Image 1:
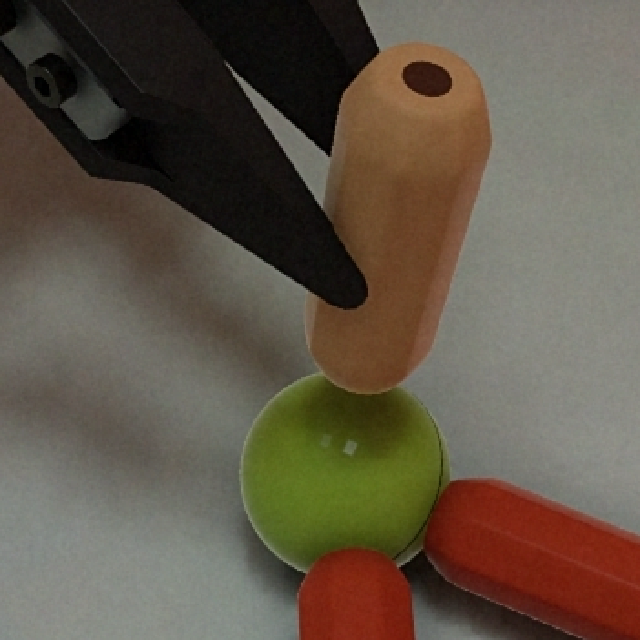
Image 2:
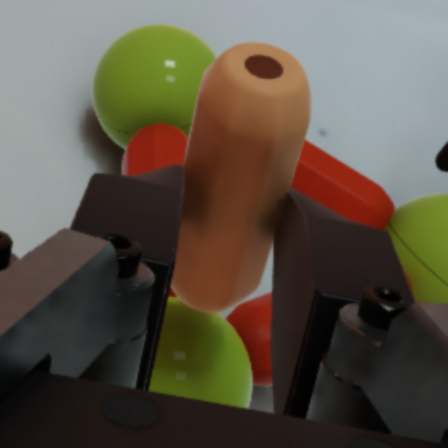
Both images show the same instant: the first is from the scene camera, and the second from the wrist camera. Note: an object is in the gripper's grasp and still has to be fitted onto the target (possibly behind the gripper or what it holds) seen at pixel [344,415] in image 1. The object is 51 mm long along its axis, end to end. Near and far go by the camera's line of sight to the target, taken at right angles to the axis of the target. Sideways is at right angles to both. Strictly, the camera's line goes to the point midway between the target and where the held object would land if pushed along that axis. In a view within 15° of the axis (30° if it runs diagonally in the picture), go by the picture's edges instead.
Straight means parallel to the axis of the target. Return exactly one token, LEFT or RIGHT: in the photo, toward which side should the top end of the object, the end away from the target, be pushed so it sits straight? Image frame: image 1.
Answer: LEFT

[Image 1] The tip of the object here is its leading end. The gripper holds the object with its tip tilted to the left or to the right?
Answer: The tip is tilted to the left.

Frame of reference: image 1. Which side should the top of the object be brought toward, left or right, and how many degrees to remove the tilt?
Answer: Left, 9°

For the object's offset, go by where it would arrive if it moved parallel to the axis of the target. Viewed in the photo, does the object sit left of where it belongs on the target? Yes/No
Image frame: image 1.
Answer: No

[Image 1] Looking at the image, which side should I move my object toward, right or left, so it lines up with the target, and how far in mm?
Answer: Left, 3 mm

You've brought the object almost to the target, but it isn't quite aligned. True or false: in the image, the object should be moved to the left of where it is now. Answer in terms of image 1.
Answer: True

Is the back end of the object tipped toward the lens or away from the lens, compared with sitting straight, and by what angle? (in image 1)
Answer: Away from the lens, 4°
